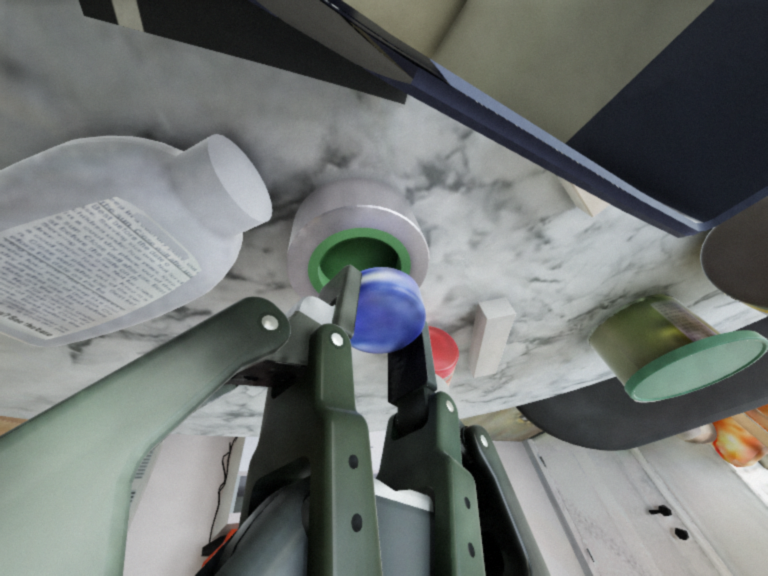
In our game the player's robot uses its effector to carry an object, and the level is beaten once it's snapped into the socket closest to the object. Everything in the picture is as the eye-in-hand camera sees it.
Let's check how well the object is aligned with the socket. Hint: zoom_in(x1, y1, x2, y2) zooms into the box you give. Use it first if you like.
zoom_in(250, 130, 470, 350)
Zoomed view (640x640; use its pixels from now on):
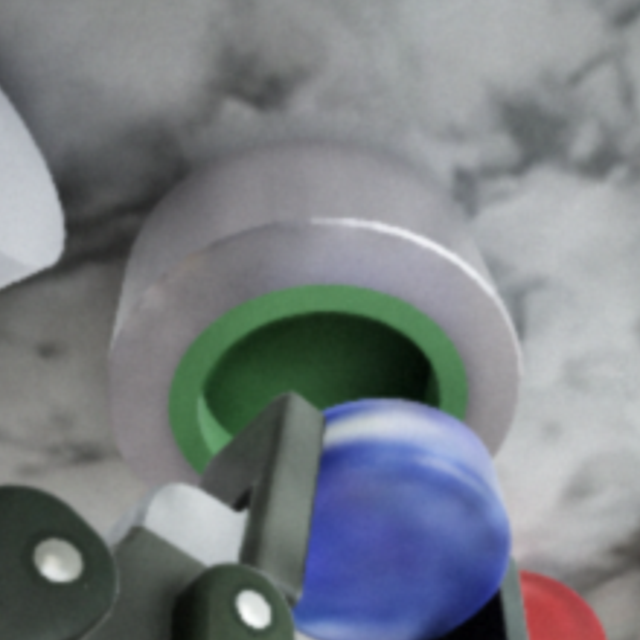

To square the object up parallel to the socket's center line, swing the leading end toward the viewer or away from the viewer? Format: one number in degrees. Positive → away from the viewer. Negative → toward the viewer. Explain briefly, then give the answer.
If it were straight, the object would be seen about 46° from end-on
It's seen about 37° from end-on
Its back end leans 46 - 37 = 9° toward the viewer, so its leading end points away from the viewer
=> -9

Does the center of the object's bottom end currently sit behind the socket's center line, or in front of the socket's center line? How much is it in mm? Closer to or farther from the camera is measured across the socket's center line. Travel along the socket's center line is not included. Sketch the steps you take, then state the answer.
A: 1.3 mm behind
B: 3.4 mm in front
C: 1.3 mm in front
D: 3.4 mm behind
Leading end at (377,500), socket at (322,413)
Gap along the axis ≈ 19.7 mm
Pushed straight in, it lands at (363,421)
Its miss has a component of 14.5 px away from the viewer
Scale that way ≈ 4.3 px/mm
Offset = 14.5 / 4.3 = 3.4 mm
=> D

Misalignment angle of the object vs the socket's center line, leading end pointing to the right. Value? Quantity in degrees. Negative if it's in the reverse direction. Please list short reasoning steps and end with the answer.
Leading end at (377,500)
10 mm back along its center line: (381,539)
If it were straight, that would be at (386,546)
The difference has a component of 4.4 px to the left
At about 6.59 px/mm, that's 4.4 / 6.59 = 0.7 mm
Its back end leans asin(0.7 / 10) = 4° that way, so its leading end points to the right
=> +4
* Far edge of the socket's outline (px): (337,496)
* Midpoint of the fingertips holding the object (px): (368,508)
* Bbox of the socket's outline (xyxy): [199, 311, 440, 496]
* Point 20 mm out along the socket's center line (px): (332,493)
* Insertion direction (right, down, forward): [-0.15, -0.68, 0.72]
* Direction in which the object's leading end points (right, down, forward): [-0.06, -0.56, 0.83]
